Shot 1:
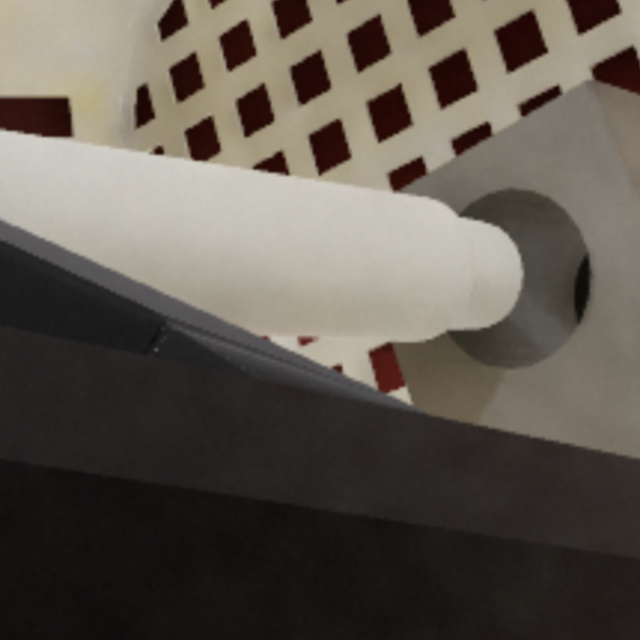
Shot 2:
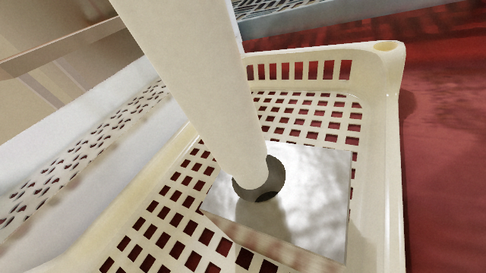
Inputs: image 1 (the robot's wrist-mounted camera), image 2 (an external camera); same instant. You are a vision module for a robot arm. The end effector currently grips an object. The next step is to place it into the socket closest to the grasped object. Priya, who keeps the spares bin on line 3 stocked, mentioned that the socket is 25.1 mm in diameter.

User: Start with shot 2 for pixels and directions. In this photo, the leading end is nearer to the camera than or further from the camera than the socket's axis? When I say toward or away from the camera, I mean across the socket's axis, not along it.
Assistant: nearer
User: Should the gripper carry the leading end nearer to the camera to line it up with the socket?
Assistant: no
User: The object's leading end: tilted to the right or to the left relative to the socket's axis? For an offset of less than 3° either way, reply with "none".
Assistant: none
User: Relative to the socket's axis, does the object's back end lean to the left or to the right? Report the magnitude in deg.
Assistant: 0°
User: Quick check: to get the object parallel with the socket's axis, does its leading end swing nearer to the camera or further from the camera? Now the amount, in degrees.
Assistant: 1° nearer
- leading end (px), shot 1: [476, 275]
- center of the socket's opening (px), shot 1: [509, 278]
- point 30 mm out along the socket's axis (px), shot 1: [381, 261]
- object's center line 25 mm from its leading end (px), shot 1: [365, 264]
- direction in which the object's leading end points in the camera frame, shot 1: [0.70, 0.09, 0.71]
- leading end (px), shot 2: [251, 173]
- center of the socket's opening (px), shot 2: [257, 175]
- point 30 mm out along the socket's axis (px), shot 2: [238, 128]
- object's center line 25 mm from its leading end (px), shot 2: [233, 135]
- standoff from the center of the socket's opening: 4.5 mm
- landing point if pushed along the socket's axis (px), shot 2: [254, 179]
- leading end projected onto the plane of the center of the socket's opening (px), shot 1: [494, 277]
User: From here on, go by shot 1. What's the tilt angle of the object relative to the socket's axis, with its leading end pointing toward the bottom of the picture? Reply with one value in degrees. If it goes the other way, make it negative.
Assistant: -1
